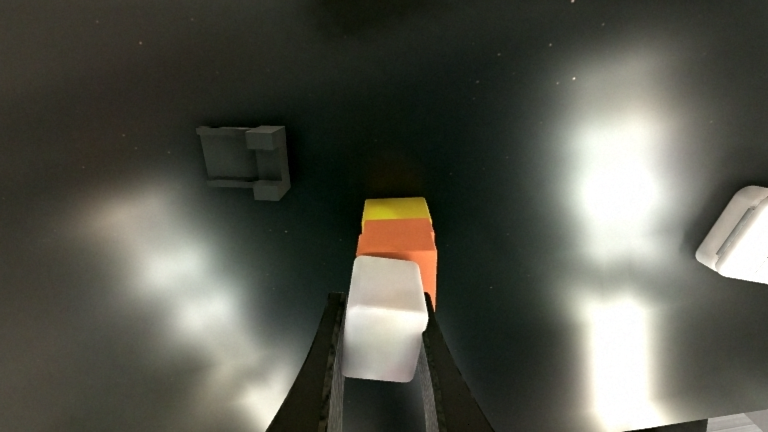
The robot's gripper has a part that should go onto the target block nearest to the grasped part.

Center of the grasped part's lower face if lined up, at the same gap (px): [397, 290]
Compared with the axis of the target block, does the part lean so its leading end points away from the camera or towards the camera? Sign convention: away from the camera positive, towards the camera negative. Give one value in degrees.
0
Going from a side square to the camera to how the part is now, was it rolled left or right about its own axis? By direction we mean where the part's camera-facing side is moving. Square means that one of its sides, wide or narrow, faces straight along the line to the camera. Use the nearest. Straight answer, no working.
Right
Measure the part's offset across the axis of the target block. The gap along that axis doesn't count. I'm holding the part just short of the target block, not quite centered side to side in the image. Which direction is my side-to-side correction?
Rightward.
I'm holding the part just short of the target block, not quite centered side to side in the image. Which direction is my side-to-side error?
Leftward.
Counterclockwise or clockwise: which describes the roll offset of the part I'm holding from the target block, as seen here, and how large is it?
Clockwise, 10°.
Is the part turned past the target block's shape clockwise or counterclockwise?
clockwise
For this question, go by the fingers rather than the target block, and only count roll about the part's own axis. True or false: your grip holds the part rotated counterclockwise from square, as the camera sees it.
False
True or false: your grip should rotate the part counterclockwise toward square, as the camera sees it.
True
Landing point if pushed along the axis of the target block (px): [382, 286]
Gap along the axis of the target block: 2.4 mm
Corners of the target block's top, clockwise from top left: [355, 252], [437, 249], [435, 317], [361, 319]
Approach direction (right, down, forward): [0.01, -0.41, 0.91]
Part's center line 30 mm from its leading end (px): [382, 345]
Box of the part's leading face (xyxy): [348, 253, 420, 322]
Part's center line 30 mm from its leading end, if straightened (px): [381, 345]
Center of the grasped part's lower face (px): [382, 289]
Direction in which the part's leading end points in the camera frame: [0.00, -0.41, 0.91]
